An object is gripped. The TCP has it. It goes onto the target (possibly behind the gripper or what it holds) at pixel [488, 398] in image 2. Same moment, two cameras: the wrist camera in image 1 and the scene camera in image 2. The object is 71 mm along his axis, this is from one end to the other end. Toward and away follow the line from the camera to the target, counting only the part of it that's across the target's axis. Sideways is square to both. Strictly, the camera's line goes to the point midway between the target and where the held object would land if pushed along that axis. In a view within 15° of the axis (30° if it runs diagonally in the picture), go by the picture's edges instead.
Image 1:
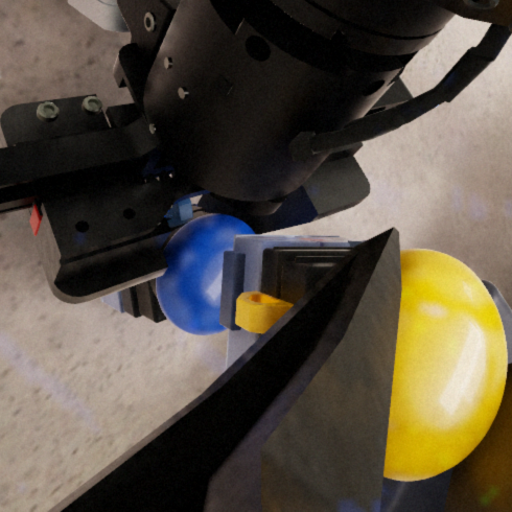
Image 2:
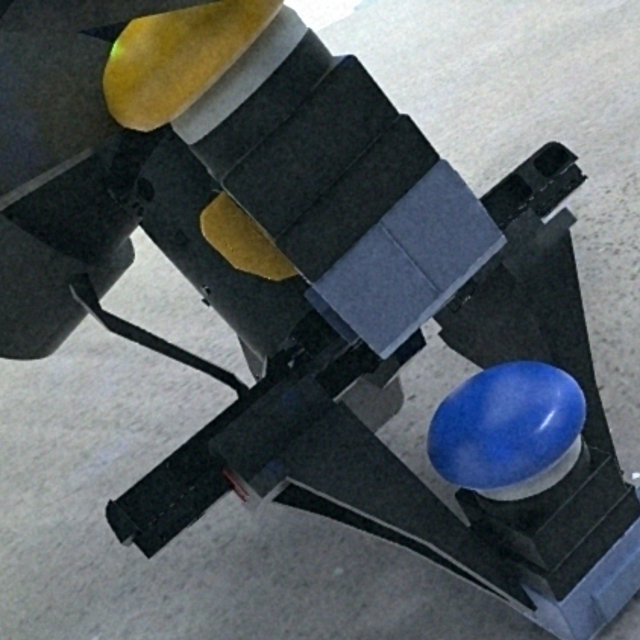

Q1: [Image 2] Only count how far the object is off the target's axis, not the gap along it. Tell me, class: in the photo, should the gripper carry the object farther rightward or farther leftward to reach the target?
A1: It should carry it farther rightward.
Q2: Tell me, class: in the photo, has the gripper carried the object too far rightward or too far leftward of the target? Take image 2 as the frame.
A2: It has carried it too far leftward.
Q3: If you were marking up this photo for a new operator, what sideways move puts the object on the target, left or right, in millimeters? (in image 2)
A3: Right, 4 mm
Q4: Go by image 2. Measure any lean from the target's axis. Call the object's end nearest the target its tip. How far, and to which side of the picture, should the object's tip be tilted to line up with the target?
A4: 12° to the left
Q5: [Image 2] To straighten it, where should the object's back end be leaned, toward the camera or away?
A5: It should be leaned toward the camera.
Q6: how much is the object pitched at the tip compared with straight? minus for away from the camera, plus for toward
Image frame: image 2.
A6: +3°
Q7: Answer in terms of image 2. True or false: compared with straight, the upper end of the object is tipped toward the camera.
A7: False
